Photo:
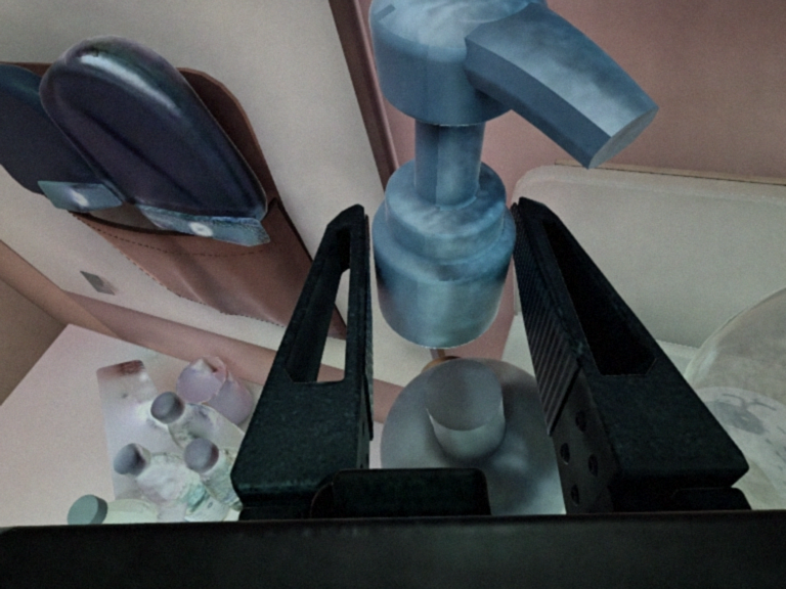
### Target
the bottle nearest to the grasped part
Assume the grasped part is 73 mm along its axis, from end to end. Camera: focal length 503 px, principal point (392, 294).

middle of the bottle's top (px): (462, 393)
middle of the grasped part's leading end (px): (438, 297)
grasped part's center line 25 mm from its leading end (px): (443, 227)
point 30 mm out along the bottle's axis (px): (451, 344)
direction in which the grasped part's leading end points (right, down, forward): [0.03, 0.57, 0.82]
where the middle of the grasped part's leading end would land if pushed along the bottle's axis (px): (456, 375)
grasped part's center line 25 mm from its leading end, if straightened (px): (422, 227)

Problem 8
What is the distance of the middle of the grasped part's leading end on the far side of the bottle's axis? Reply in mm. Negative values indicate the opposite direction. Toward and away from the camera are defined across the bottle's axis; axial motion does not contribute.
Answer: 6.5

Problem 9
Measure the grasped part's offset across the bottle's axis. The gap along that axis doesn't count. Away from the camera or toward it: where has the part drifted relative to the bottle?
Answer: Away from it

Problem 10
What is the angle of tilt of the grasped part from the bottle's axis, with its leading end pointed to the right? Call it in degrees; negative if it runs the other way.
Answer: -10

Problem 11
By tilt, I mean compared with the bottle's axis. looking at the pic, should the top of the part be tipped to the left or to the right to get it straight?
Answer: left

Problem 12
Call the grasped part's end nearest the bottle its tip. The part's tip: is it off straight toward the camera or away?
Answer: Away, by 2°.

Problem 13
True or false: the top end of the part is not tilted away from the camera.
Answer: True
